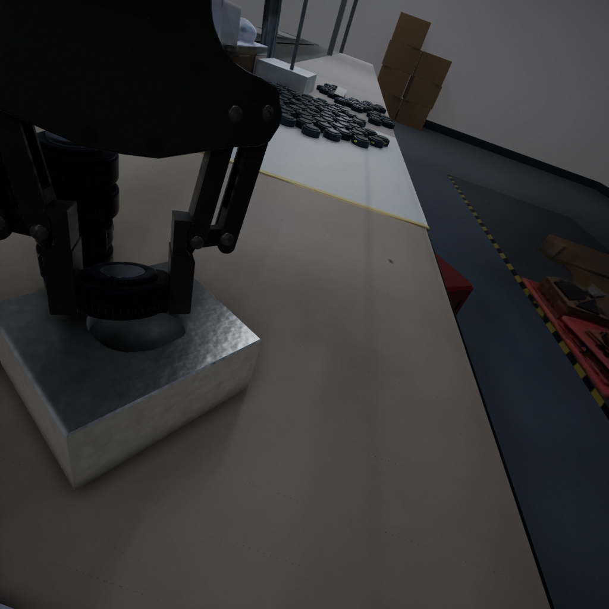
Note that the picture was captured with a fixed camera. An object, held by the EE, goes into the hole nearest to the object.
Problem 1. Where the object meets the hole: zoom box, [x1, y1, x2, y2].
[0, 220, 230, 450]
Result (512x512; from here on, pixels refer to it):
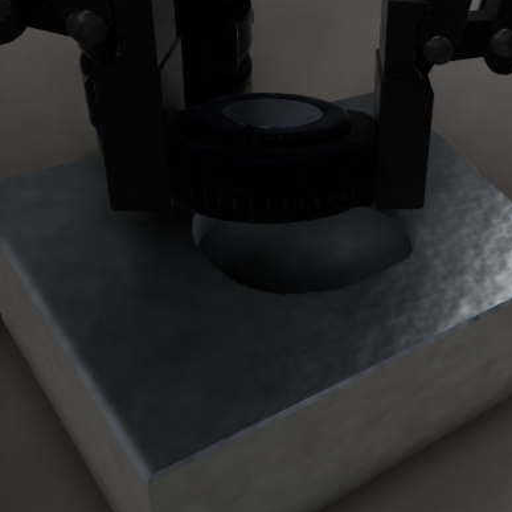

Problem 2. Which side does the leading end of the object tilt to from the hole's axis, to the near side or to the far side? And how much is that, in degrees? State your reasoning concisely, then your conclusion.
If it were straight, the object would be seen about 50° from end-on
It's seen about 67° from end-on
Its rear end leans 67 - 50 = 17° to the far side, so its leading end points to the near side
Answer: 17 degrees to the near side

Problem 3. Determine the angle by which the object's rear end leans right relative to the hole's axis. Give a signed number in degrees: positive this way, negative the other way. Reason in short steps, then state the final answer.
Leading end at [281, 185]
10 mm back along its center line: [280, 125]
If it were straight, that would be at [281, 134]
The difference has a component of 1.4 px left
At about 7.3 px/mm, that's 1.4 / 7.3 = 0.2 mm
Its rear end leans asin(0.2 / 10) = 1° that way, so its leading end points right
Answer: -1

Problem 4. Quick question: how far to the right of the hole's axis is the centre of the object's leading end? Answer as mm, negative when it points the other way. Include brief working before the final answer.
Leading end at [281, 185], hole at [311, 222]
Gap along the axis ≈ 6.4 mm
Pushed straight in, it lands at [281, 216]
Its miss has a component of 30.1 px left
Scale that way ≈ 6.76 px/mm
Offset = 30.1 / 6.76 = 4.5 mm
Answer: -4.5
